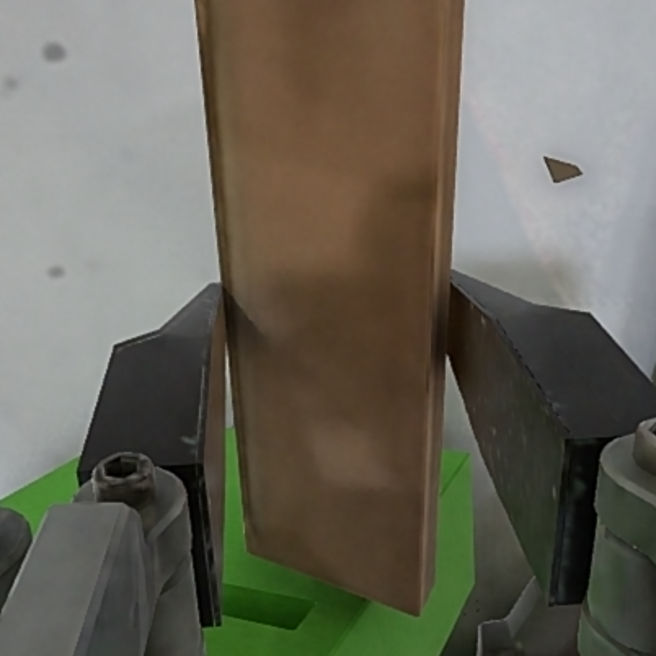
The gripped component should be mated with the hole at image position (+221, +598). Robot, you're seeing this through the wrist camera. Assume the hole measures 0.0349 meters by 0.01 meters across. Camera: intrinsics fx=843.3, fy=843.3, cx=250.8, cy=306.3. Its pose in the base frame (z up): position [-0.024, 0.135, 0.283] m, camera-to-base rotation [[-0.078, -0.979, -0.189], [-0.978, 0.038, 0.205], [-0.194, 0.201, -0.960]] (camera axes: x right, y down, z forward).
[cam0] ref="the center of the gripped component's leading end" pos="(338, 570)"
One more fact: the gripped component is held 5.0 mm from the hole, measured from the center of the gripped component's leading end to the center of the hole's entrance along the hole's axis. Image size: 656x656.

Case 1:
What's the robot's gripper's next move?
Tilt the gripped component's tail end 17° away from the camera, pivoting on its leading end. Turn it 2° counterclockwise, as seen from its tail end. Shift the gripped component 21.9 mm left and 2.2 mm away from the camera. Then slide it straight in.

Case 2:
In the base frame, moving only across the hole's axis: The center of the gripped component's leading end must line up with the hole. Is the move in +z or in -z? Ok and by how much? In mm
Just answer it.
+z, 2.3 mm

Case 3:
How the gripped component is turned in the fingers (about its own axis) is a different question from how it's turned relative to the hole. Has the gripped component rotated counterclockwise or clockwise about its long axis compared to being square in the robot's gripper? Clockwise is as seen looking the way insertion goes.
Clockwise

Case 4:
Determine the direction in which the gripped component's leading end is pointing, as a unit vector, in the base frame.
[-0.95, 0.07, -0.29]

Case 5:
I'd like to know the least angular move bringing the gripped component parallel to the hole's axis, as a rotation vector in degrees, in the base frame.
[0, 17, 4]

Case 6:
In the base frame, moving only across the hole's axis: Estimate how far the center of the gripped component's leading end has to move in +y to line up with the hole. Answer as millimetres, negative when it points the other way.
21.9
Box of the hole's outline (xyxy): [129, 569, 317, 631]
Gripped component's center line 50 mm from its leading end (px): (333, 335)
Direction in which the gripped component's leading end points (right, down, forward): [0.06, 0.88, 0.48]
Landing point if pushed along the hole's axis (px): (339, 595)
